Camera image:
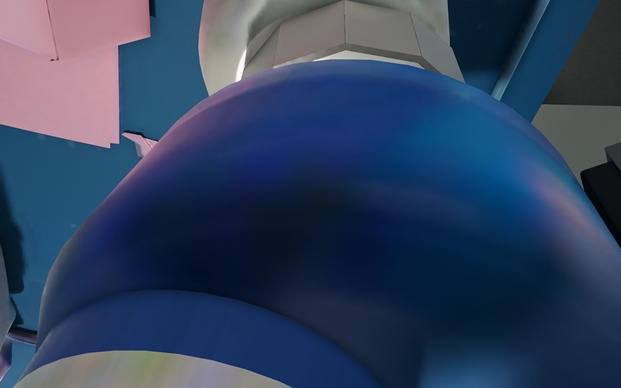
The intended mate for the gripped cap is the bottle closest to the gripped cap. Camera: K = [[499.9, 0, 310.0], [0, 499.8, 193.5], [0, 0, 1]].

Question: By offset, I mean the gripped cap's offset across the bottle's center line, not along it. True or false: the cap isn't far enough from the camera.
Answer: True
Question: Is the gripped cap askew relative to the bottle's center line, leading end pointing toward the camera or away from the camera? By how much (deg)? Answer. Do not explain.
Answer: Away, 9 deg
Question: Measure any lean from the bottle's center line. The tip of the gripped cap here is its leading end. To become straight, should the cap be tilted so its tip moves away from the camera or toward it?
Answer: It should be tilted so its tip moves toward the camera.
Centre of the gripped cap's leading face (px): [348, 278]
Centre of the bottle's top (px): [351, 162]
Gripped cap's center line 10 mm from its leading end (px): [341, 337]
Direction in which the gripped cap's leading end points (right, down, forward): [0.14, -0.55, 0.82]
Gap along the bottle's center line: 42 mm
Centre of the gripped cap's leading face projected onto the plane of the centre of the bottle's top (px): [344, 109]
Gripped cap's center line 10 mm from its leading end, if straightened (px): [349, 345]
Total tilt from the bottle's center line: 10 deg
